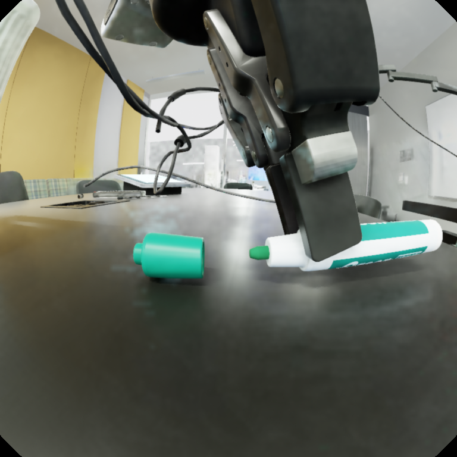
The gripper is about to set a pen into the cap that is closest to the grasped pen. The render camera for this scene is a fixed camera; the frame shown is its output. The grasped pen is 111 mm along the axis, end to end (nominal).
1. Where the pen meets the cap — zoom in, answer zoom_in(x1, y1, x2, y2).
zoom_in(180, 190, 330, 340)
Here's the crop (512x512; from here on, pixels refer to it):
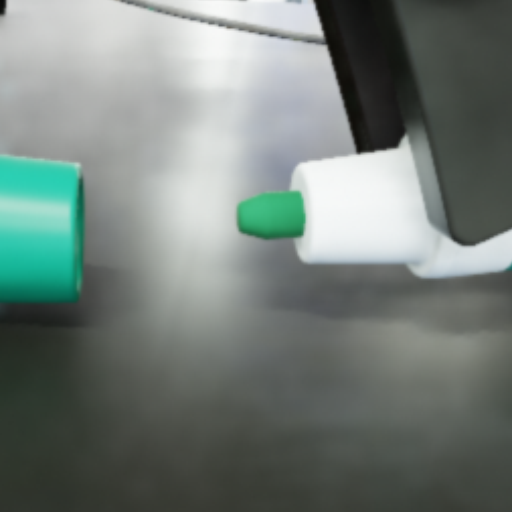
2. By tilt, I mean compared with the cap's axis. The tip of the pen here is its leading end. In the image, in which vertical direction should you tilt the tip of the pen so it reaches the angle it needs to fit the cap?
Up
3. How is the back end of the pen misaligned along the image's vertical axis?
Tilted up
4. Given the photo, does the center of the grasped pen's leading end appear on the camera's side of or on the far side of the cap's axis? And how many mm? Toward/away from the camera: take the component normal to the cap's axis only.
Hard to tell from this view: somewhere between 9 mm to the camera's side and 4 mm to the far side. A closer look or another angle would help.
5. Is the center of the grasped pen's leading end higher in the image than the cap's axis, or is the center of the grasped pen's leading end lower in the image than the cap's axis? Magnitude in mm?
2 mm higher
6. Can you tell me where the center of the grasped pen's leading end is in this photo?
(237, 217)
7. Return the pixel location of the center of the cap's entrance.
(79, 233)
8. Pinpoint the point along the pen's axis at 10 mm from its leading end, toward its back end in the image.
(325, 211)
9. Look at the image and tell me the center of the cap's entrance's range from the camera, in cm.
8.3 cm
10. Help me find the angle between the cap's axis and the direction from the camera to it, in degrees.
85.8
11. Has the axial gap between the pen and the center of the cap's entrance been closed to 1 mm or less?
No
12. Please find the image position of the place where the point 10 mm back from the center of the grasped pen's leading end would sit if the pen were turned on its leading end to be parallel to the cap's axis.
(325, 219)
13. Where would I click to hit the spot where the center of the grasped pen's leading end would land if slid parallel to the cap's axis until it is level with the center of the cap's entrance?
(77, 213)
